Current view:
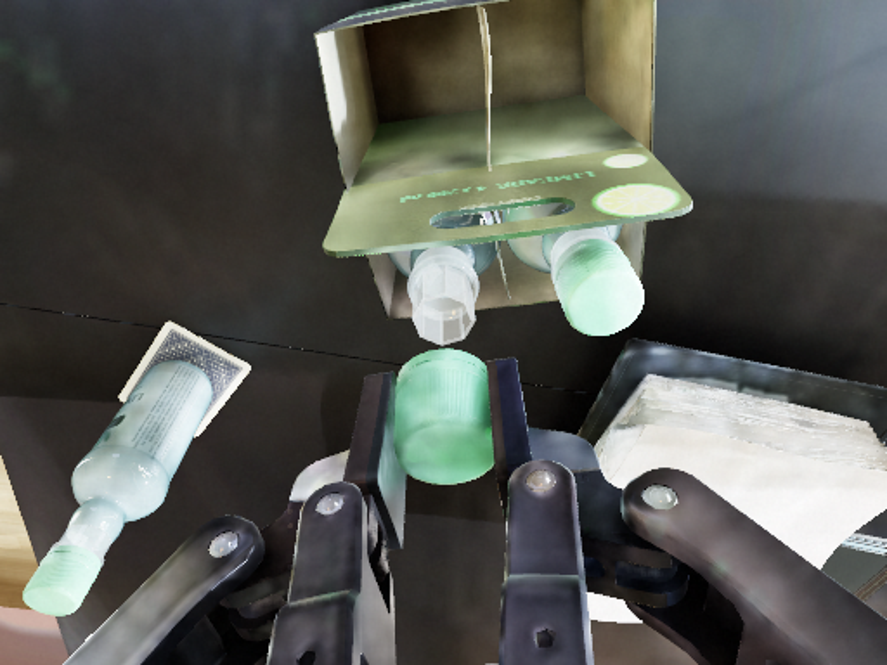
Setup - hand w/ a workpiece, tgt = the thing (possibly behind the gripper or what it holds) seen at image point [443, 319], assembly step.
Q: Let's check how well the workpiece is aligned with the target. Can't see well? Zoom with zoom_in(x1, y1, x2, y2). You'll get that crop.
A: zoom_in(330, 200, 680, 550)
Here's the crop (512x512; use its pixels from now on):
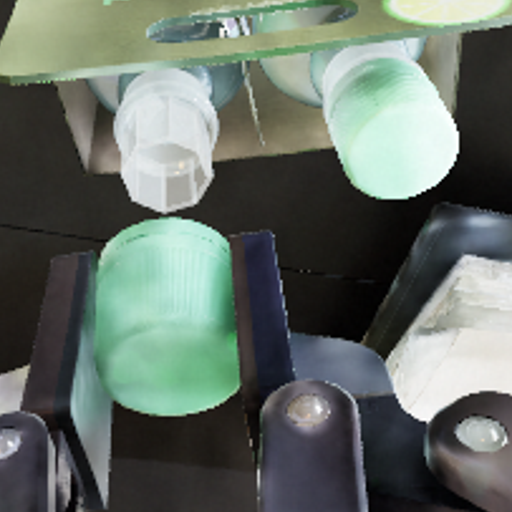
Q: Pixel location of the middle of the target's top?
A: (166, 175)
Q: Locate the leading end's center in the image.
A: (167, 269)
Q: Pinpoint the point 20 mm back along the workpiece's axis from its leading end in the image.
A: (171, 358)
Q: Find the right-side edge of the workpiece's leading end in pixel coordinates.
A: (237, 267)
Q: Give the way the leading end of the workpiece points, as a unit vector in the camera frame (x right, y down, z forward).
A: [-0.03, -0.64, 0.77]
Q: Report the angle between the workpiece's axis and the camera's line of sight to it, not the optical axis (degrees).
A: 45°
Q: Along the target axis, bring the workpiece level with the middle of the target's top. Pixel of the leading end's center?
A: (166, 153)
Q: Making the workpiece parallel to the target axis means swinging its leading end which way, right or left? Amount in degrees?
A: Right, 1°
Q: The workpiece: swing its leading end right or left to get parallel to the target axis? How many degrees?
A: Right, 1°
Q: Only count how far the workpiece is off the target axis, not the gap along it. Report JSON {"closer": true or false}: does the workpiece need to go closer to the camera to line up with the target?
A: {"closer": false}
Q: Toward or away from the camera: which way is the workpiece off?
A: Toward the camera
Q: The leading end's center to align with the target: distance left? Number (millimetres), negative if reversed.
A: -0.1
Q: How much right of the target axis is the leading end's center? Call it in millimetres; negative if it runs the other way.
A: -0.1
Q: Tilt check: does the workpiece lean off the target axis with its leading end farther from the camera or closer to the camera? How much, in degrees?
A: Closer, 6°
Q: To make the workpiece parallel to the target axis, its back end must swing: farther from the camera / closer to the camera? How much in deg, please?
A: Closer, 6°
